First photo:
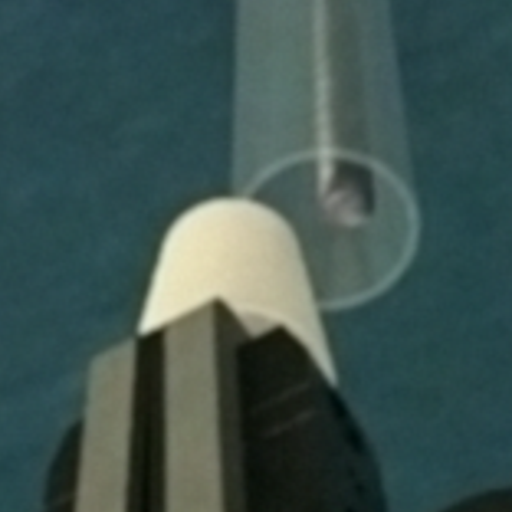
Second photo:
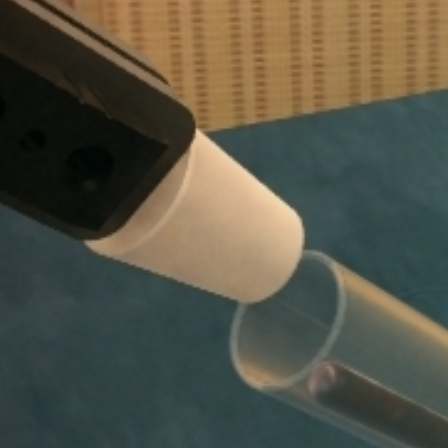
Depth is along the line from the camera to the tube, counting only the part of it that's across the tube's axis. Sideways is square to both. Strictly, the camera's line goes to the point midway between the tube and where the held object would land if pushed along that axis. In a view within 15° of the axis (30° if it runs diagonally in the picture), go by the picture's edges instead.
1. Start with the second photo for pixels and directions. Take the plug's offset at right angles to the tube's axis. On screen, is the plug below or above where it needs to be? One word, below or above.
above
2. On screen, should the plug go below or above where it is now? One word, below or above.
below
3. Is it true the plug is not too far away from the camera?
No
